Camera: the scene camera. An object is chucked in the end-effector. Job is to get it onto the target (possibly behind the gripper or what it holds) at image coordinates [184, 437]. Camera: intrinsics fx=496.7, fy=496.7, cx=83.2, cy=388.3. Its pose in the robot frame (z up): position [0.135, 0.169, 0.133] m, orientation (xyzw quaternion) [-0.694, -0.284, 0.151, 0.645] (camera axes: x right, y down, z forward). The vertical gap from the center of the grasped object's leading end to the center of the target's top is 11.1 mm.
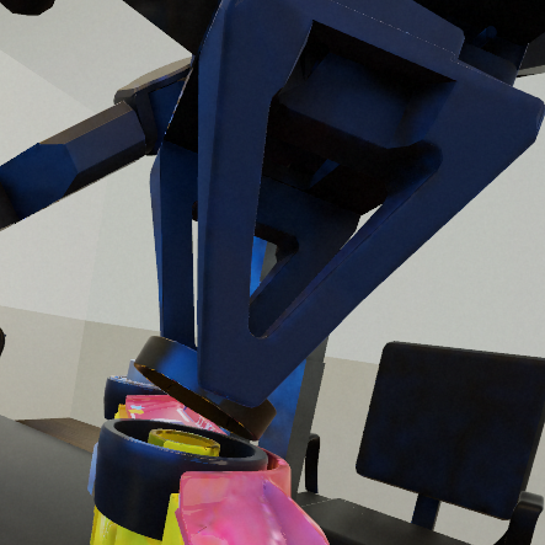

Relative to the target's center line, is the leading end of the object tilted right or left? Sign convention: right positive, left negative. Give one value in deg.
-22

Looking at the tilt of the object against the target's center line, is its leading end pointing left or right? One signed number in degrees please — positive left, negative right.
+22

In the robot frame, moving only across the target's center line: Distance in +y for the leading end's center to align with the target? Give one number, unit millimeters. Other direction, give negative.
+5.5

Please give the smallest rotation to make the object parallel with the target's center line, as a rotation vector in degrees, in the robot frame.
[21, -15, 0]
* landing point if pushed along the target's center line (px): [185, 442]
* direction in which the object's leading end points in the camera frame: [-0.55, 0.84, -0.02]

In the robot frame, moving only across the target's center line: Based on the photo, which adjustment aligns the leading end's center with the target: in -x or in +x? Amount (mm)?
2.8 mm -x
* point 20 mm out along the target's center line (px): [197, 368]

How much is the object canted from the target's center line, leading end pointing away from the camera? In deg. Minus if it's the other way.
-14

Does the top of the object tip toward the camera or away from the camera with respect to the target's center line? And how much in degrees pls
14° away

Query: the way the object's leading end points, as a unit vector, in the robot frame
[-0.26, -0.35, -0.90]

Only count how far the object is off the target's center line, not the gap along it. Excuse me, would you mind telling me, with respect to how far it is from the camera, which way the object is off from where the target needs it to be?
Too near the camera

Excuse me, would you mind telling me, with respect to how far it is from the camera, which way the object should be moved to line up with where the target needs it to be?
Farther from the camera
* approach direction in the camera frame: [-0.16, 0.98, 0.12]

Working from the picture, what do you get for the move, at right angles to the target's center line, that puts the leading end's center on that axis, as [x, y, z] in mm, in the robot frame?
[-2.8, 5.5, 0.0]
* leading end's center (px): [192, 402]
